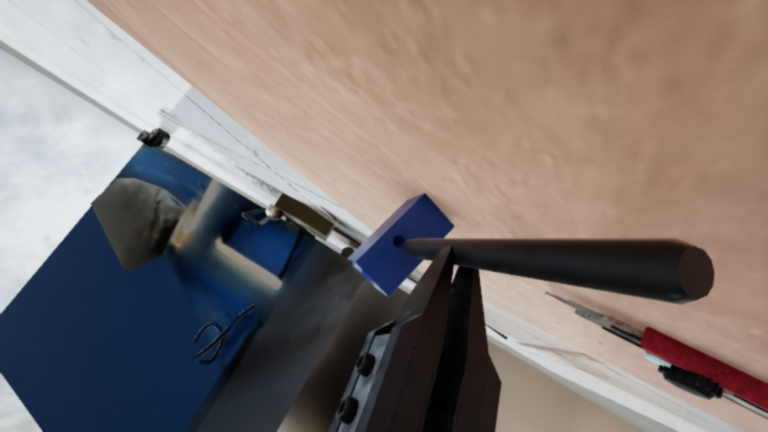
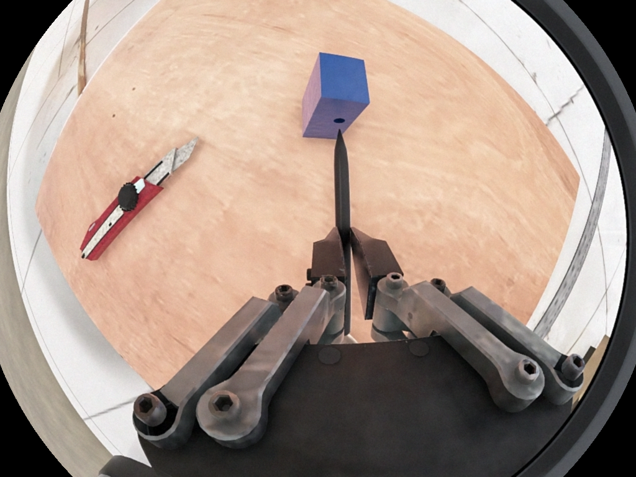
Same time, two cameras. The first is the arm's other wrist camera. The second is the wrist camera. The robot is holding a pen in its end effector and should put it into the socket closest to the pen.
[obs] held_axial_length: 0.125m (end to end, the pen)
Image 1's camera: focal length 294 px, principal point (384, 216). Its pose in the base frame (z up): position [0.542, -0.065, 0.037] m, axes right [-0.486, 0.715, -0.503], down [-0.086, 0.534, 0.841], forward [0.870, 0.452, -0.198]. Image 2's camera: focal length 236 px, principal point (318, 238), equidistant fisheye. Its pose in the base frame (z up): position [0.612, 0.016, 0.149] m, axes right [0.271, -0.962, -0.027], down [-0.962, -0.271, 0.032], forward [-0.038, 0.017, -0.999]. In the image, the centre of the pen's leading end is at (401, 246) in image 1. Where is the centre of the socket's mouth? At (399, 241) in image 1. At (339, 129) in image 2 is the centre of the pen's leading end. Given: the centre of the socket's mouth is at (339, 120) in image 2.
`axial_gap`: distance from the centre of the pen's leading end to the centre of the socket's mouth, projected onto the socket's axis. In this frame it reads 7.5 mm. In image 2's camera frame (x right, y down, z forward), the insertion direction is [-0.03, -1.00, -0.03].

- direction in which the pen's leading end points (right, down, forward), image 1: [-0.26, 0.07, 0.96]
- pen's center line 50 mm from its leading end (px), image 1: (442, 250)
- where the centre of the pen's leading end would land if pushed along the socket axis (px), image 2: (338, 118)
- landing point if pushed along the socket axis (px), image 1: (397, 246)

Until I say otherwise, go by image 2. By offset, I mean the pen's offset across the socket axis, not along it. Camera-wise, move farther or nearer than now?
Farther

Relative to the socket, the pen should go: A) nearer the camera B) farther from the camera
B
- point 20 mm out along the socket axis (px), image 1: (411, 241)
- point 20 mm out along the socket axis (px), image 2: (340, 149)

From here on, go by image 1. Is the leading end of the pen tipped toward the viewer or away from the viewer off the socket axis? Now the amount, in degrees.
0°

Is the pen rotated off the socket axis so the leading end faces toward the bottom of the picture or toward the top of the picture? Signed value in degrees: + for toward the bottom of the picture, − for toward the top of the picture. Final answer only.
0
